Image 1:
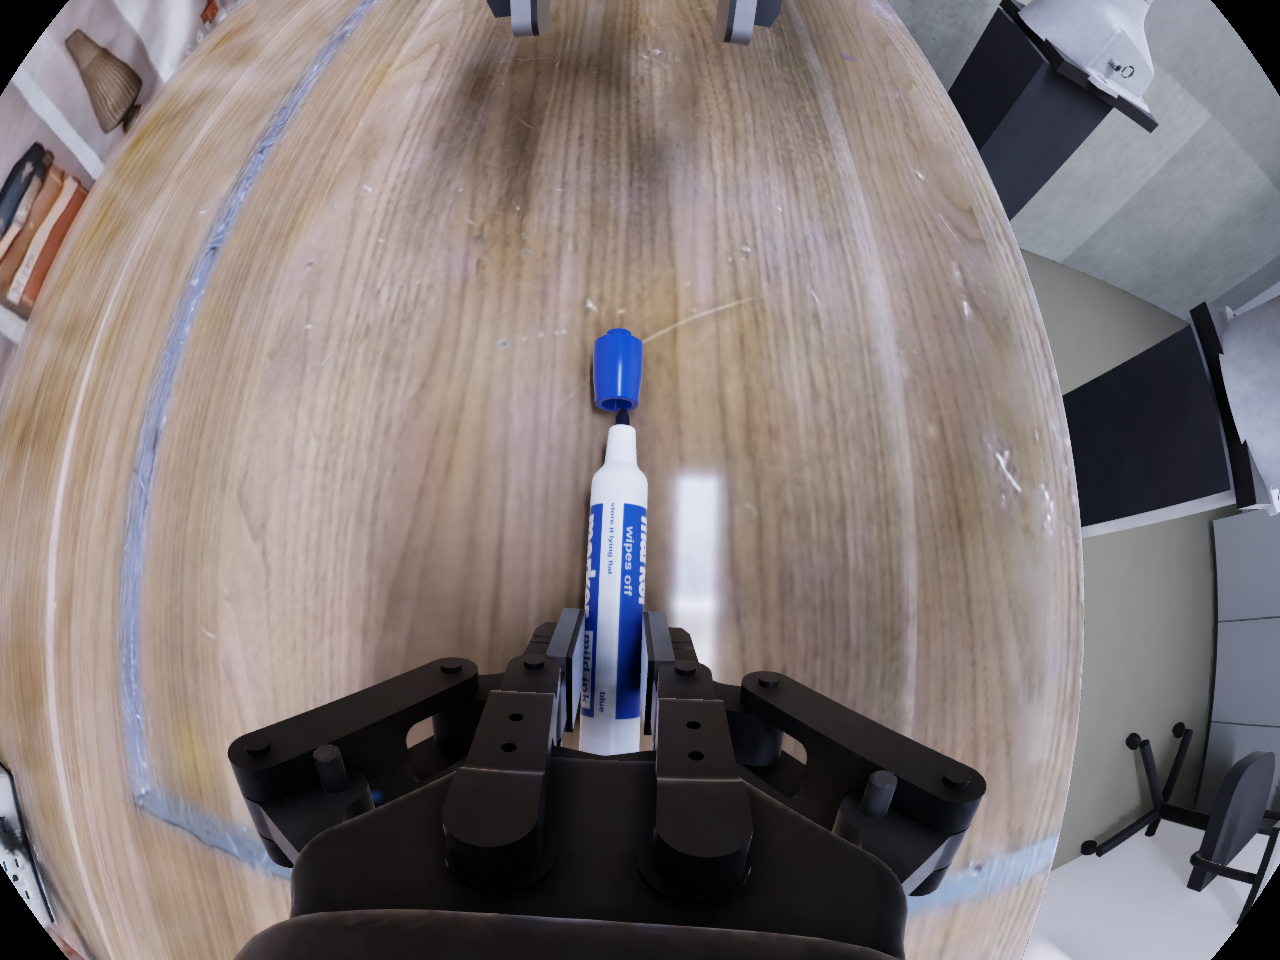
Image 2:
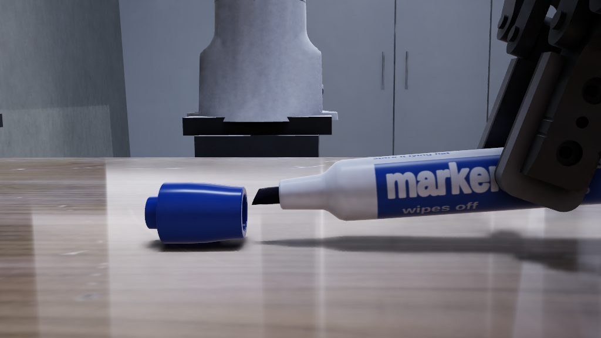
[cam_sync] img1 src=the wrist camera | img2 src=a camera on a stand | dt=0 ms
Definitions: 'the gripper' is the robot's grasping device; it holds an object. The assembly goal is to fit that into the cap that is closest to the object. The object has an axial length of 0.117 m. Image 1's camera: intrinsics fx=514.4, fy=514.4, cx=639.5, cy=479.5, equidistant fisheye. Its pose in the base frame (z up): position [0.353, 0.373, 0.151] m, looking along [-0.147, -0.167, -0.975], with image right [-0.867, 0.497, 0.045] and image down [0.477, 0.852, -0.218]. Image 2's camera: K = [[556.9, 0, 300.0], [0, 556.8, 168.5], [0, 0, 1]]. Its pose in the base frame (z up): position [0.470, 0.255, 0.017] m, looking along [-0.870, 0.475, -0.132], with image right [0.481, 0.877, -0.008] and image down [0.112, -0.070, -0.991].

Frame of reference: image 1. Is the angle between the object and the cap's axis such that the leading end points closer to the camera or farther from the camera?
farther

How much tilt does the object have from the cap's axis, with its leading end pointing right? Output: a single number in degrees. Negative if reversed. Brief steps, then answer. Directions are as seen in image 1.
Leading end at (621, 406)
50 mm back along its center line: (614, 552)
If it were straight, that would be at (618, 554)
The difference has a component of 3.9 px left
At about 3.16 px/mm, that's 3.9 / 3.16 = 1.2 mm
Its tail end leans asin(1.2 / 50) = 1° that way, so its leading end points right
So: 1

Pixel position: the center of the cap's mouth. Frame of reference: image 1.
(616, 404)

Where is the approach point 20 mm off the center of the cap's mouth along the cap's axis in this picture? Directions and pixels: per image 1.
(615, 460)

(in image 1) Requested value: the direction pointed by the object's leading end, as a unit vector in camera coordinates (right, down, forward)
[0.03, -0.96, 0.29]

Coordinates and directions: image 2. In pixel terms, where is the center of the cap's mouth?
(244, 212)

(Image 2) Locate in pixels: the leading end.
(251, 199)

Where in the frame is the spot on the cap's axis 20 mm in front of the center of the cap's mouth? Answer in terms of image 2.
(312, 212)

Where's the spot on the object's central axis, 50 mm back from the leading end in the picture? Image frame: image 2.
(422, 187)

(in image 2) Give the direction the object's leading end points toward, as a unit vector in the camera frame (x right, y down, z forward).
[-1.00, 0.07, 0.07]

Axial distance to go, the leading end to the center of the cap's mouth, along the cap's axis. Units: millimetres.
1.9 mm

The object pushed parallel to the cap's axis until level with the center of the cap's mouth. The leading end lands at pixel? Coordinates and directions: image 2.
(245, 199)

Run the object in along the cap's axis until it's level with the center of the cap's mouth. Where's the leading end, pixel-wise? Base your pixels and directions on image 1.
(622, 401)

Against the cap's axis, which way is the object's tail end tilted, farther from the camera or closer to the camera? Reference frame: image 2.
closer
